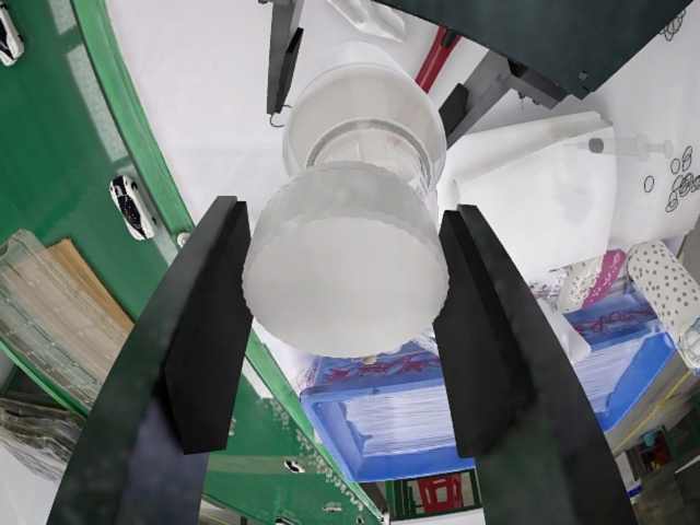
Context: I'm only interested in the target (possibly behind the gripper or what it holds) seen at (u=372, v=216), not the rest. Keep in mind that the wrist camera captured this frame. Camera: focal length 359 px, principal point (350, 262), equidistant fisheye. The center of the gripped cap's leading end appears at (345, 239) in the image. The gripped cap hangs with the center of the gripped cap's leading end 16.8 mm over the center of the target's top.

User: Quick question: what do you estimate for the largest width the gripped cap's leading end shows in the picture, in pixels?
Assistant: 173

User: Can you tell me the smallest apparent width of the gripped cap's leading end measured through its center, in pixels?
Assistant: 141

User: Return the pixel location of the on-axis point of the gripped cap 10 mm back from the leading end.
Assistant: (345, 270)

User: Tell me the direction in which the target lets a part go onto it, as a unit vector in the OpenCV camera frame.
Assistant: [-0.01, -0.64, 0.77]

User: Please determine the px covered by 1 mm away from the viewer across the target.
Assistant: 3.2

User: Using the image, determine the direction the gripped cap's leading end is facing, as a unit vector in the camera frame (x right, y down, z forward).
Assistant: [-0.01, -0.65, 0.76]

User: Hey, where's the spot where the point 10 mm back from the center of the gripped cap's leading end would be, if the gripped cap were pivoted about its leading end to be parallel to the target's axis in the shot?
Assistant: (345, 269)

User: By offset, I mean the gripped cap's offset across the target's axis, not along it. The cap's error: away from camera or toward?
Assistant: Toward the camera.

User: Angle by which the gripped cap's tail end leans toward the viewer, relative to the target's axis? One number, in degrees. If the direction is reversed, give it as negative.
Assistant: -1
